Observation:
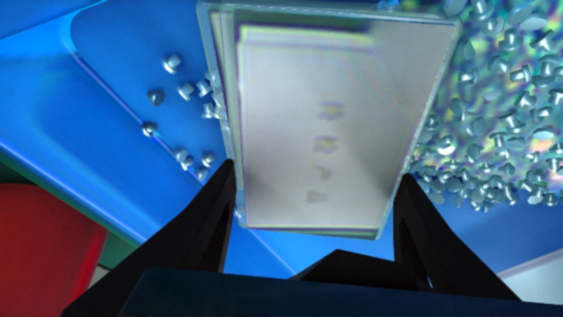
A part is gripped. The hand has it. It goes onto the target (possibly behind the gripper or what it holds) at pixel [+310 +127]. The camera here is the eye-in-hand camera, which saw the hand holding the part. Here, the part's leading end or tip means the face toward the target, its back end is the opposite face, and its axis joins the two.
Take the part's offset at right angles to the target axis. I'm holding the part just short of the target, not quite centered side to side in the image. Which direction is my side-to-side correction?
Leftward.
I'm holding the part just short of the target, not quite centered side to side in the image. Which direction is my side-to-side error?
Rightward.
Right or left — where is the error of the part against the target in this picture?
Right
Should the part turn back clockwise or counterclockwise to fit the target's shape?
counterclockwise
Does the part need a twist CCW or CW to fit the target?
It needs a 2° twist CCW.
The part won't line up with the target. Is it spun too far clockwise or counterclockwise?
It's spun 2° too far clockwise.
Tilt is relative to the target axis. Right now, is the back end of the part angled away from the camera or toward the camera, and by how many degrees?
Toward the camera, 7 degrees
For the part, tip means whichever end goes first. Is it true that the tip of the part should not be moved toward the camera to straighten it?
No
